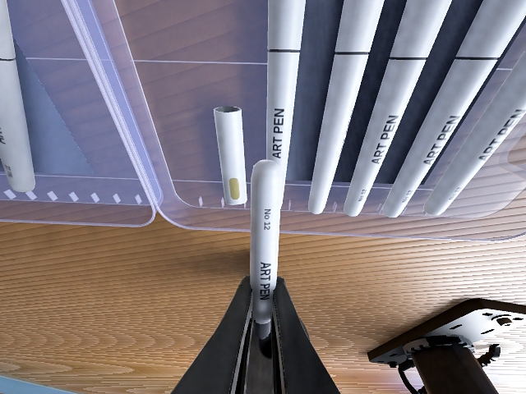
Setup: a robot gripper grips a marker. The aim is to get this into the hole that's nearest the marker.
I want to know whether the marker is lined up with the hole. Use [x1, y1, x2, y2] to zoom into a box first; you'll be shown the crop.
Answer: [210, 270, 310, 370]
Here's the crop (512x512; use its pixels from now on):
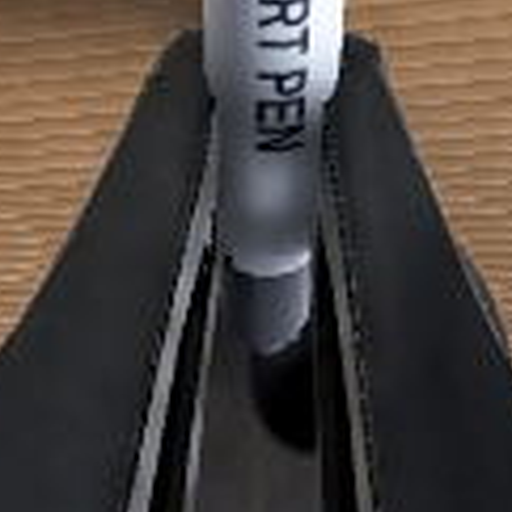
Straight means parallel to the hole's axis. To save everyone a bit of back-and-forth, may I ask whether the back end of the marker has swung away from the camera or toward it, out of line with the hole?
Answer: Away
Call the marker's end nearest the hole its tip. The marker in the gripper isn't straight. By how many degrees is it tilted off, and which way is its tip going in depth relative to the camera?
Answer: 8.9°, tip toward the camera
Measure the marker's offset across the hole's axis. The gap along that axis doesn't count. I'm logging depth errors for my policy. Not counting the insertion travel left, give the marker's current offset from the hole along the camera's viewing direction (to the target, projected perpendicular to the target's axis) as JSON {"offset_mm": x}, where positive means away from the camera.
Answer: {"offset_mm": 2}
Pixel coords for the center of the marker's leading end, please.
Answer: [264, 345]
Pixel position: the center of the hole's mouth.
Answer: [311, 377]
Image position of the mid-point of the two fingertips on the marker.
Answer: [272, 75]
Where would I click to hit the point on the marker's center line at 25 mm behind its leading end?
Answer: [269, 209]
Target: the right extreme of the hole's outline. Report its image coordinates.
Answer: [369, 383]
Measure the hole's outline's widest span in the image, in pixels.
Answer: 141
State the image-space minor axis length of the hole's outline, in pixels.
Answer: 116
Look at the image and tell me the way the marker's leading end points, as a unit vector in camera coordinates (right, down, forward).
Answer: [-0.03, 0.88, 0.47]
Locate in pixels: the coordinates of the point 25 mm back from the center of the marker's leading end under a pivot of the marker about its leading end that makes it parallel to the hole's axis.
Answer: [266, 252]
